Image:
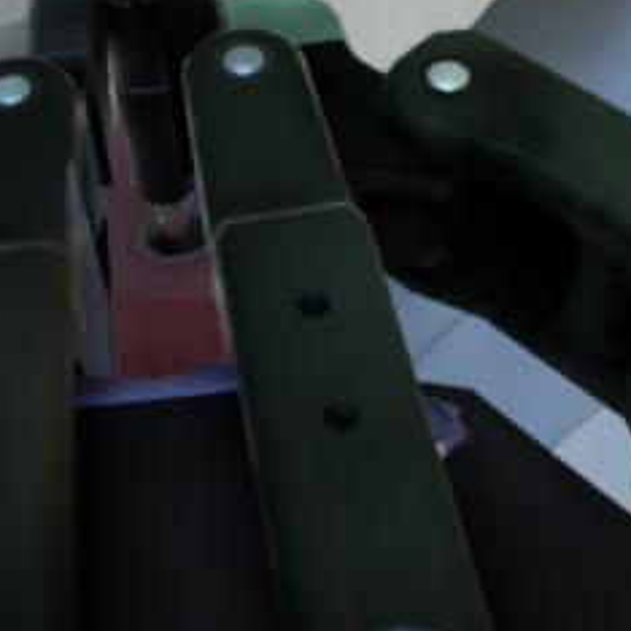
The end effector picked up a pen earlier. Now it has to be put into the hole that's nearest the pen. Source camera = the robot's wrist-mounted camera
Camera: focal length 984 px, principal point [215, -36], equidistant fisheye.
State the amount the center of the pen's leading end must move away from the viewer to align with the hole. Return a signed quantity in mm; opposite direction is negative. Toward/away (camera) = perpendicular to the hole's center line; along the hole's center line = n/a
6.1
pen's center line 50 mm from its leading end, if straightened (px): [141, 1]
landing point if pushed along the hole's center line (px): [178, 253]
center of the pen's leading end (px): [175, 233]
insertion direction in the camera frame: [0.09, 0.90, 0.42]

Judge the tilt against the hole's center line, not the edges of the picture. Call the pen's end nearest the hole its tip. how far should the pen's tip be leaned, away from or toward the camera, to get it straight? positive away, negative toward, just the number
-20.2°

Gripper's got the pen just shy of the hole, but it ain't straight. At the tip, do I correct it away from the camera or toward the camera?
Toward
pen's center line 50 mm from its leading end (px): [144, 70]
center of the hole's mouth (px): [176, 233]
